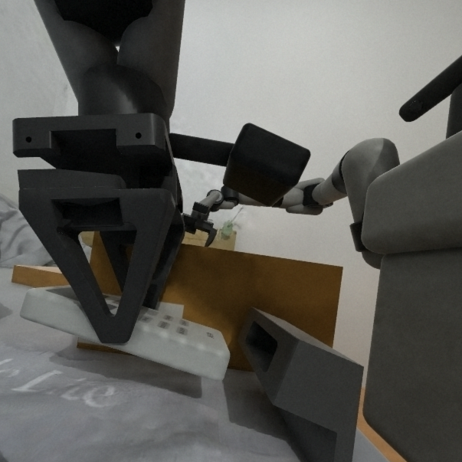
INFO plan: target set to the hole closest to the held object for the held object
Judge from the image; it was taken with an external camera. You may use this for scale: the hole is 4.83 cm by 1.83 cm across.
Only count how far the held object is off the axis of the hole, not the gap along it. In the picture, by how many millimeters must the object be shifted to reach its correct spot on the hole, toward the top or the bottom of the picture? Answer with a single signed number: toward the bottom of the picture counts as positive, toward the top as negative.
-15.0 mm

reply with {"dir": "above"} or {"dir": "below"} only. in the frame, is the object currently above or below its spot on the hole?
{"dir": "below"}

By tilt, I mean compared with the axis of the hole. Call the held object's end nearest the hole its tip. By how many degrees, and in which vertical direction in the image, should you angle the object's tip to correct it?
5° down

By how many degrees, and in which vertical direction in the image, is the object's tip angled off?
5° up

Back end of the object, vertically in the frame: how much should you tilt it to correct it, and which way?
5°, up
